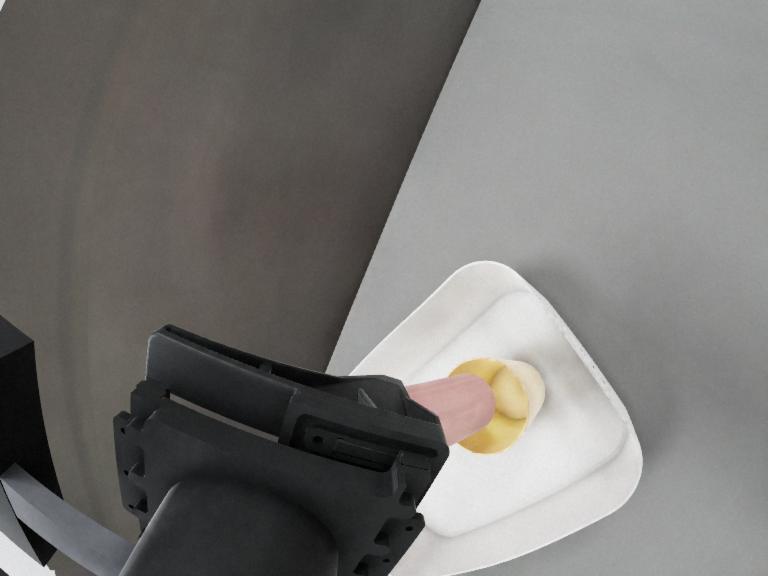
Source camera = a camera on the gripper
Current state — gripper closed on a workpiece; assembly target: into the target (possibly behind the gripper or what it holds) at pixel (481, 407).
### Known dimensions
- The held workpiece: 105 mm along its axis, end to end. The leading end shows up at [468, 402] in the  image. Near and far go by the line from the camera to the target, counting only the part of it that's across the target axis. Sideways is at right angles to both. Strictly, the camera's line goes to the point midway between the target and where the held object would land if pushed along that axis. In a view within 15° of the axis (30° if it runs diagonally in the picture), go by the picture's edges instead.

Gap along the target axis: 10.6 mm
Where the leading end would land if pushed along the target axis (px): [474, 400]
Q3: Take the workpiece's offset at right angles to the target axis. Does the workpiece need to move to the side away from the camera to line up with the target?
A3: No
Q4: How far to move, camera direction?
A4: 2.6 mm toward the camera.
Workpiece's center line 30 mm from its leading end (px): [447, 410]
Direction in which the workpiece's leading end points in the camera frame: [0.66, 0.09, 0.75]
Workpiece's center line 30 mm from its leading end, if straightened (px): [446, 410]
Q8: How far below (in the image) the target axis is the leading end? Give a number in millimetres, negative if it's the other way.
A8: -6.9
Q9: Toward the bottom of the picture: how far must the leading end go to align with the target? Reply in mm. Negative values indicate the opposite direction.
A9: 6.9
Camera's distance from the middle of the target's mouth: 26.9 cm
